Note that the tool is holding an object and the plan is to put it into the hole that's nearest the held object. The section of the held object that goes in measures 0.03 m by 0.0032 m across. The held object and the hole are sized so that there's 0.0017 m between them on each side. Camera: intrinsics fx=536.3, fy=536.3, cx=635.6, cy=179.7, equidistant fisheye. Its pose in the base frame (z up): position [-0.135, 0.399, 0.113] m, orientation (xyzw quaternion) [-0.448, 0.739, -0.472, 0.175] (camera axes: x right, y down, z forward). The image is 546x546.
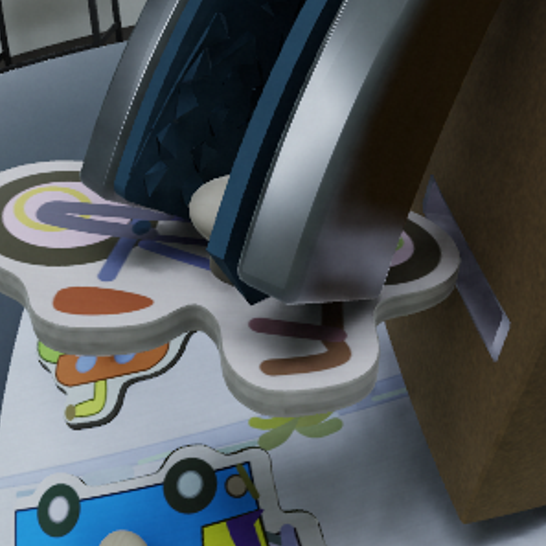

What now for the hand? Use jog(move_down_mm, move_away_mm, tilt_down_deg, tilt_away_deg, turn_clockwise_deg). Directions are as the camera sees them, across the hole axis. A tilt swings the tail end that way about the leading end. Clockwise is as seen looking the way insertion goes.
jog(0.7, 1.7, 0, -1, 9)
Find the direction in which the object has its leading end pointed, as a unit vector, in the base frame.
[-0.02, -0.96, -0.29]
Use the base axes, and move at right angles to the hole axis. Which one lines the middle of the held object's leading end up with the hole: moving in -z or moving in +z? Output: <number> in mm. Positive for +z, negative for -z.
-1
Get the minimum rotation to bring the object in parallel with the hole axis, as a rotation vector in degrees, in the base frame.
[0, 0, 1]
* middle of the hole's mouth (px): [456, 255]
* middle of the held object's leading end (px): [453, 251]
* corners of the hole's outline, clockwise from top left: [433, 180], [503, 314], [489, 351], [424, 212]
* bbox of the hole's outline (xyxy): [424, 180, 503, 351]
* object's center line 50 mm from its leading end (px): [105, 218]
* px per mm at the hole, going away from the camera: 2.6
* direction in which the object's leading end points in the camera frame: [0.75, 0.11, 0.65]
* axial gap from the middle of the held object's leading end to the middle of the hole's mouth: 1 mm
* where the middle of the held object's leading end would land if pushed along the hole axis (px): [461, 251]
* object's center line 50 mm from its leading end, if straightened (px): [103, 221]
